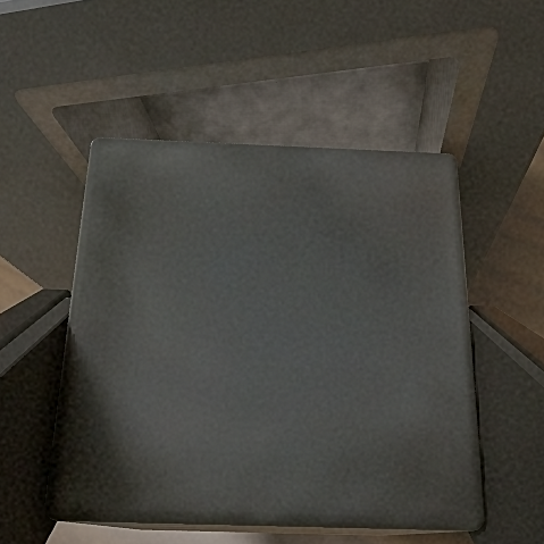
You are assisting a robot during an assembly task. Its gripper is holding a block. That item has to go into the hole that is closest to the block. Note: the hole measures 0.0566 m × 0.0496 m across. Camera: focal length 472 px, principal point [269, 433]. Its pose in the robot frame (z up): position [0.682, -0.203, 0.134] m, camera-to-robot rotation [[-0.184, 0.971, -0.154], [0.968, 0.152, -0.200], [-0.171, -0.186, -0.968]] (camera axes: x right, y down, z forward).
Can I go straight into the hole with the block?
Not yet. Tilt the block's tail end 3° to the far side, pivoting on its leading end. Roll it 12° counterclockwise, as seen from its tail end. Shift the block 0.007 m to the near side. Then push it straight in.

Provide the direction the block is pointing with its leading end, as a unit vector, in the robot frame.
[-0.98, -0.17, -0.04]

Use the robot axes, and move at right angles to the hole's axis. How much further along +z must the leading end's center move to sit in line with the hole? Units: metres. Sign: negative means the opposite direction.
0.007

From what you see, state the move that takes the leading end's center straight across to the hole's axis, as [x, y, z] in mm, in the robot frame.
[-0.1, 0.9, 6.6]

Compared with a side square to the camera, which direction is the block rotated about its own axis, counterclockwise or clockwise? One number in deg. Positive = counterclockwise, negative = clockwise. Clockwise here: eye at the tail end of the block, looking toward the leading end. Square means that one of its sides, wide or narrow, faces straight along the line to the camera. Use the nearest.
-1

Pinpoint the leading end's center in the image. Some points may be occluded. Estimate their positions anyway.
[270, 240]

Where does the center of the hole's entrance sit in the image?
[270, 205]

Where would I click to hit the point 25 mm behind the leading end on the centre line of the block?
[267, 359]

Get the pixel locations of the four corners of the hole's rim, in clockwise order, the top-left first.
[47, 107], [462, 55], [413, 268], [174, 279]

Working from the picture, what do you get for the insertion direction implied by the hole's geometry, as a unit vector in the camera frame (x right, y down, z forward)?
[0.05, -0.98, 0.18]

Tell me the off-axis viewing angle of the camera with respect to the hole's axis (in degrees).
54

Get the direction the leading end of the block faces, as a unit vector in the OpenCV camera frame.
[0.02, -0.97, 0.22]

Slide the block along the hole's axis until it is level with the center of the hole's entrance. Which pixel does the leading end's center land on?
[271, 227]

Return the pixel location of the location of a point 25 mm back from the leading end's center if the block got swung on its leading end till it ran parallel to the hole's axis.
[264, 361]
